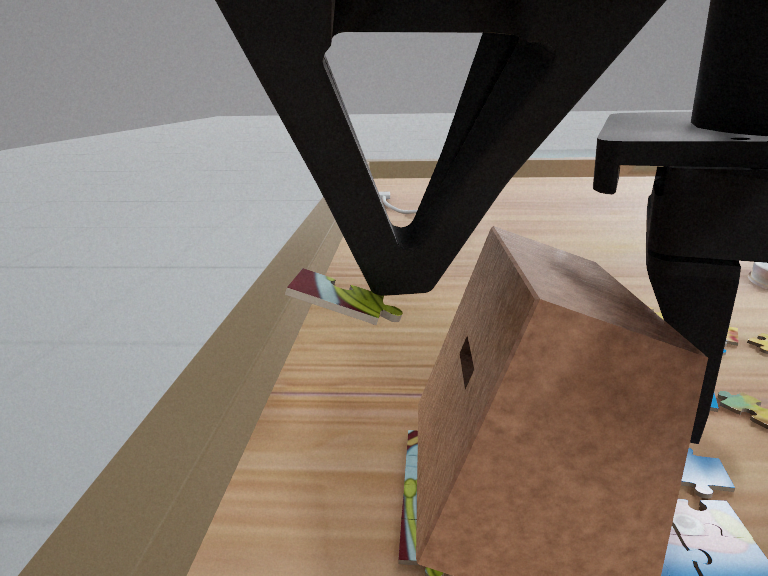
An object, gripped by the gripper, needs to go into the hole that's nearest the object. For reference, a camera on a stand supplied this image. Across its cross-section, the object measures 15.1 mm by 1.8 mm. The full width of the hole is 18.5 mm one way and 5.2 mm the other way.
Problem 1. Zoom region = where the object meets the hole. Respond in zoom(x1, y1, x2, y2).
zoom(230, 170, 520, 460)
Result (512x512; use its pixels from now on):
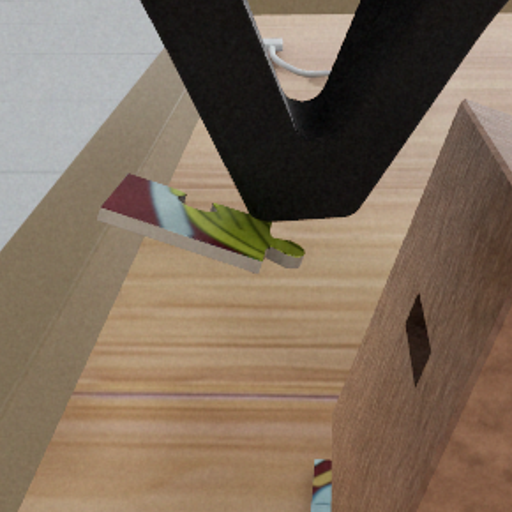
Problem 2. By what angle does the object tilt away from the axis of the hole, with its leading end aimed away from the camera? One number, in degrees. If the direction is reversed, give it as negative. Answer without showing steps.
-1
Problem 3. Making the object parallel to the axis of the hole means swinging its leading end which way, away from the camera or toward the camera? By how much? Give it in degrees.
1 degree away
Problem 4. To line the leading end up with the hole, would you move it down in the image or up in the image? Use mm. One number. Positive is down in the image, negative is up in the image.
+5
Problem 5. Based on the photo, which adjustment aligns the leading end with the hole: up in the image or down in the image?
Down
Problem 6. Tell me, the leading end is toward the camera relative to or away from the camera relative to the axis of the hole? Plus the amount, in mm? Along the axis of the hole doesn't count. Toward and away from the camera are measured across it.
1 mm toward
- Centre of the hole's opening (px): (417, 336)
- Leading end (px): (302, 259)
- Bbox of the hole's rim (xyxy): [405, 291, 431, 388]
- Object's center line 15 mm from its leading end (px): (189, 220)
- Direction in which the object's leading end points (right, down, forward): [0.95, 0.32, 0.03]
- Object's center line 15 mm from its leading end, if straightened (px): (190, 220)
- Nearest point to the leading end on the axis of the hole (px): (290, 293)
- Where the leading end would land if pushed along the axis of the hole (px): (430, 302)
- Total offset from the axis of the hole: 5 mm
